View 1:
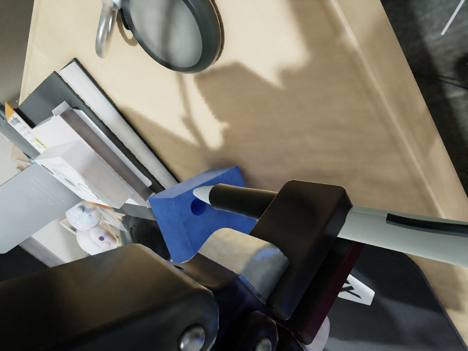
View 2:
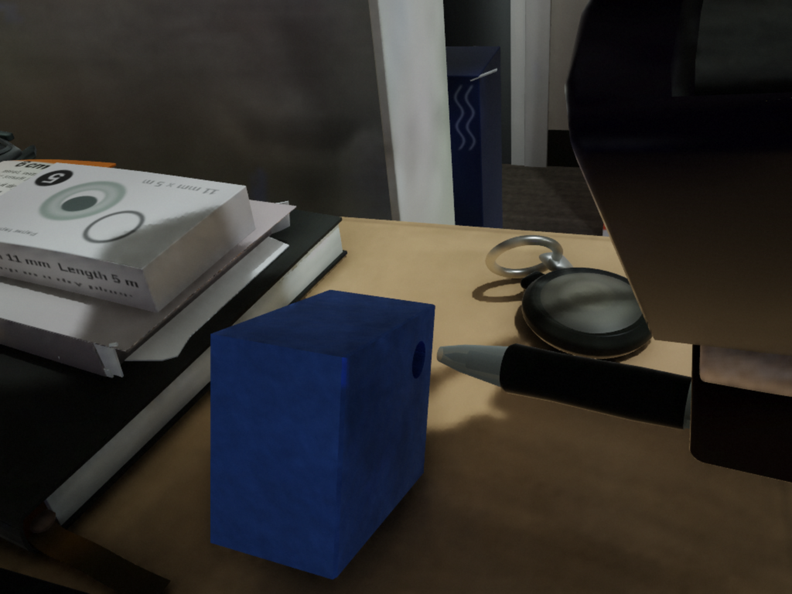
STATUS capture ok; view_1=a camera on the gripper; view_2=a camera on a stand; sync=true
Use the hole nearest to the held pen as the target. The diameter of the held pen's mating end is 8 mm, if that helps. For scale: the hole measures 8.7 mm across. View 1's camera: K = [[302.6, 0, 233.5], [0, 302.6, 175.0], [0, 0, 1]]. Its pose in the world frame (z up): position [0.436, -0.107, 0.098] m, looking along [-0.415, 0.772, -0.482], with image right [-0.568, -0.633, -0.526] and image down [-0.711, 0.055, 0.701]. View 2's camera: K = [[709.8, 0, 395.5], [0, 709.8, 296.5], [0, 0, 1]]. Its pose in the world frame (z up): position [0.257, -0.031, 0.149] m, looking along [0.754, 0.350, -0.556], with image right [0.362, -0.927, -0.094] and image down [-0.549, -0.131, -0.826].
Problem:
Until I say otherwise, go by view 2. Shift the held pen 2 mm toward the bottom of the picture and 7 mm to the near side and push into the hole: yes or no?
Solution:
No. Tilt the held pen's tail end 7° to the far side, pivoting on its leading end. Then make that move, and push it straight in.
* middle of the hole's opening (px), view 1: (198, 206)
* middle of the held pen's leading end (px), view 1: (196, 191)
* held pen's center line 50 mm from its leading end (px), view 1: (276, 207)
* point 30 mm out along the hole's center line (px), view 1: (237, 208)
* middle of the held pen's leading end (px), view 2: (439, 353)
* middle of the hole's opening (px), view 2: (418, 359)
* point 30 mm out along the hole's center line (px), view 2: (550, 382)
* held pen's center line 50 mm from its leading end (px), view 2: (660, 397)
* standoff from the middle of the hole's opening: 3 mm
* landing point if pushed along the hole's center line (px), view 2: (429, 352)
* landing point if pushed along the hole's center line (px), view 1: (193, 192)
